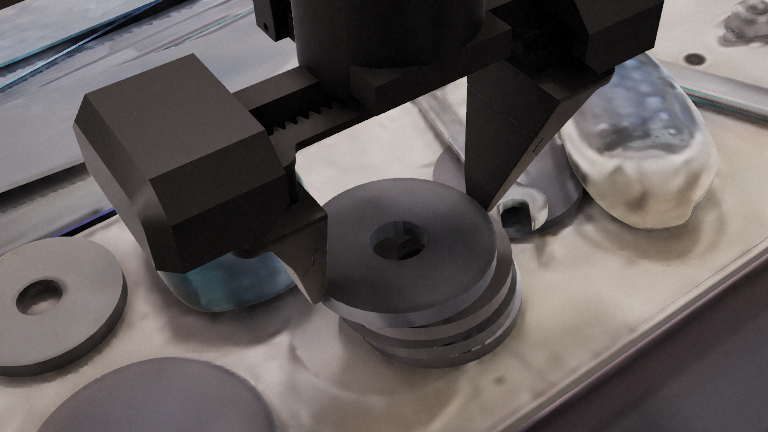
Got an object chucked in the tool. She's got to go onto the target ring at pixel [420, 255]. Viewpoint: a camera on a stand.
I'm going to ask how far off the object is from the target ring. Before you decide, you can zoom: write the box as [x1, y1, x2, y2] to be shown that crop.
[170, 2, 600, 432]
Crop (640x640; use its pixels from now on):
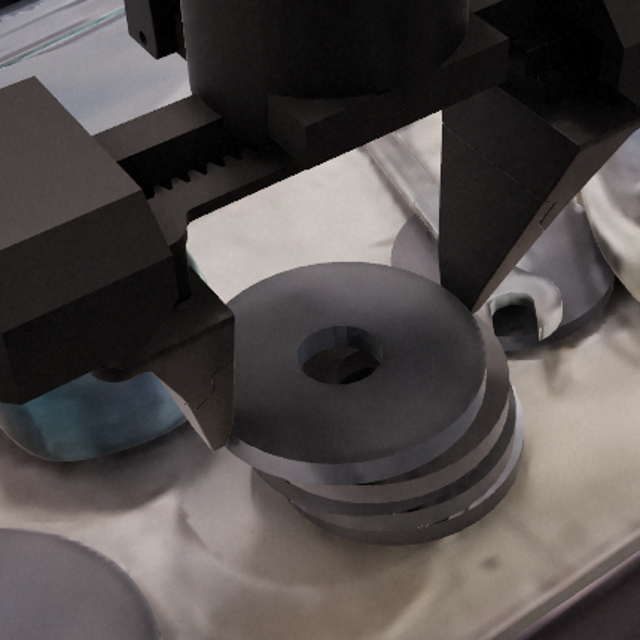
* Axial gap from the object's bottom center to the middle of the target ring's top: 17.4 mm
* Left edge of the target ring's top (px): [237, 389]
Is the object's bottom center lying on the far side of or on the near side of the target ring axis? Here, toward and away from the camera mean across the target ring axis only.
Near side
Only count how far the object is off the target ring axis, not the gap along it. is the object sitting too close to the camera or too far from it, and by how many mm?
too close to the camera, 14.2 mm
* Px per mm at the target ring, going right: 3.7
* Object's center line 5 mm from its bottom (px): [340, 361]
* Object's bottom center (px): [341, 375]
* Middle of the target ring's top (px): [373, 377]
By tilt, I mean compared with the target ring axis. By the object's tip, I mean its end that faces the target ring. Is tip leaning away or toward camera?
toward
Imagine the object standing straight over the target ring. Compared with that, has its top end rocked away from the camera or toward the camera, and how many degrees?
Away from the camera, 3 degrees.
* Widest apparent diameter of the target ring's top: 272 px
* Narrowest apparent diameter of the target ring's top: 201 px
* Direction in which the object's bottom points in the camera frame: [0.06, 0.74, 0.67]
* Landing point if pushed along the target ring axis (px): [345, 419]
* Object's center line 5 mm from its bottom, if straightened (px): [339, 362]
